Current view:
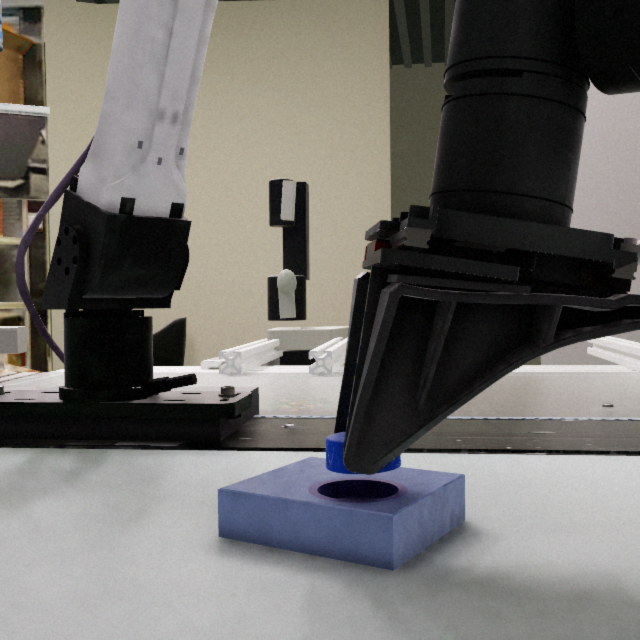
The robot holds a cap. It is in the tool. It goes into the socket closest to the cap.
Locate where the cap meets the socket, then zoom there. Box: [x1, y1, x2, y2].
[270, 410, 440, 580]
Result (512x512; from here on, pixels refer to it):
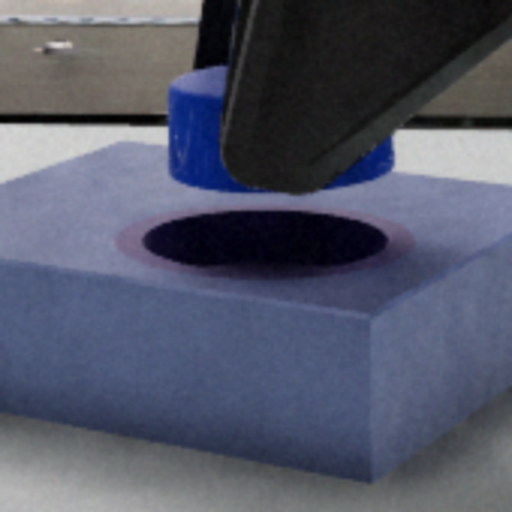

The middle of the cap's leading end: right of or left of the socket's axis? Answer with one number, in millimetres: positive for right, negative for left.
2.4

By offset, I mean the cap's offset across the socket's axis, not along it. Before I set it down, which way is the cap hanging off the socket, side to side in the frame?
Right

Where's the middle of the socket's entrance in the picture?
(264, 239)

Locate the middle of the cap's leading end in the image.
(281, 168)

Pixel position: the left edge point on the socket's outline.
(142, 239)

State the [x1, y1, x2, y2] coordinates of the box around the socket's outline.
[142, 209, 387, 271]

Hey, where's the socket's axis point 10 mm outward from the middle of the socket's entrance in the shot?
(264, 165)

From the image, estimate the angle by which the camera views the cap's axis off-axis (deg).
78

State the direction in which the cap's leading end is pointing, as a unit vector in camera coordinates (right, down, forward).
[0.05, 1.00, 0.02]

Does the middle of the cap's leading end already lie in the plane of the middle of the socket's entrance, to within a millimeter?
no

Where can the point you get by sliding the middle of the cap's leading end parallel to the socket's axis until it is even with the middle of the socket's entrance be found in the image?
(282, 238)

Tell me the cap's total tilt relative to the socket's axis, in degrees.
2
